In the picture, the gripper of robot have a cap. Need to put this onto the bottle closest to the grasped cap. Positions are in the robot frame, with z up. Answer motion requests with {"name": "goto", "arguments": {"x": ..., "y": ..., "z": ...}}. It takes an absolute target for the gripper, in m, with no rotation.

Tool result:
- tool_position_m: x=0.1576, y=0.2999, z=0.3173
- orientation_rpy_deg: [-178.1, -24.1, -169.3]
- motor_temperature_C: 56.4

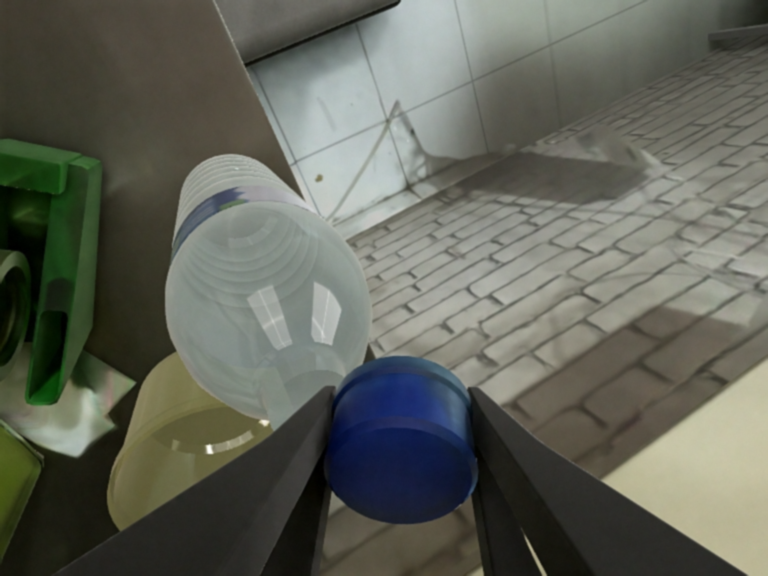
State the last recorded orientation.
[-178.1, -24.1, -169.3]
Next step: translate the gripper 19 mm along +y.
{"name": "goto", "arguments": {"x": 0.1576, "y": 0.3189, "z": 0.3173}}
